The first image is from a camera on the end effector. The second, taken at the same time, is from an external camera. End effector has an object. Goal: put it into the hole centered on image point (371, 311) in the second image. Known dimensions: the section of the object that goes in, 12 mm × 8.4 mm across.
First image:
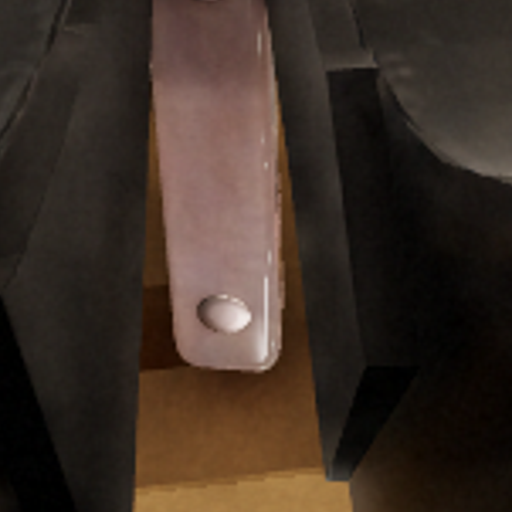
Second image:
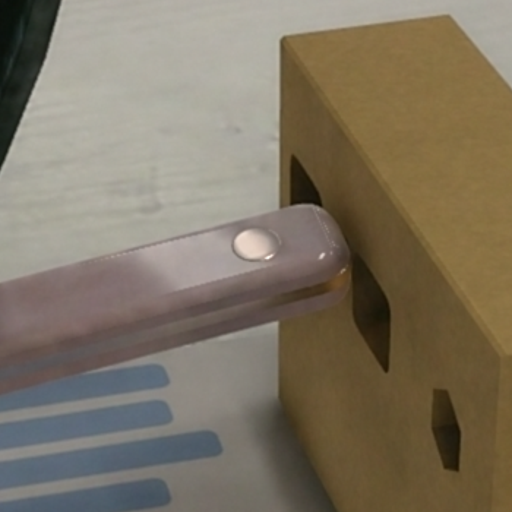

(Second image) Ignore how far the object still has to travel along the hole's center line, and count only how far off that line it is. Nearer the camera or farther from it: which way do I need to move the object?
Nearer the camera.

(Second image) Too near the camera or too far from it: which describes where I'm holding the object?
Too far from it.

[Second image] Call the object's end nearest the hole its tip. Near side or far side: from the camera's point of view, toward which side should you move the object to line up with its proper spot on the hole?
Near side

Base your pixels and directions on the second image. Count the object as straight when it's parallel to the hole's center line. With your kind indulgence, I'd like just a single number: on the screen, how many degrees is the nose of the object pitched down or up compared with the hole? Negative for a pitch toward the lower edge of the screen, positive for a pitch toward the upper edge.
+6°

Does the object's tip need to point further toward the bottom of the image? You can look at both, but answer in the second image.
Yes

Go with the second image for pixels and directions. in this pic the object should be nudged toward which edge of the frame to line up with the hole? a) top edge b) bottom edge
b

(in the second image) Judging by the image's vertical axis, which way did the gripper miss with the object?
Up

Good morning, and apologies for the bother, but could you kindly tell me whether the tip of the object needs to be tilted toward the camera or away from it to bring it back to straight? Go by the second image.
Away

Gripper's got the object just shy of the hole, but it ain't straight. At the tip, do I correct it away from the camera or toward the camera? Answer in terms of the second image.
Away
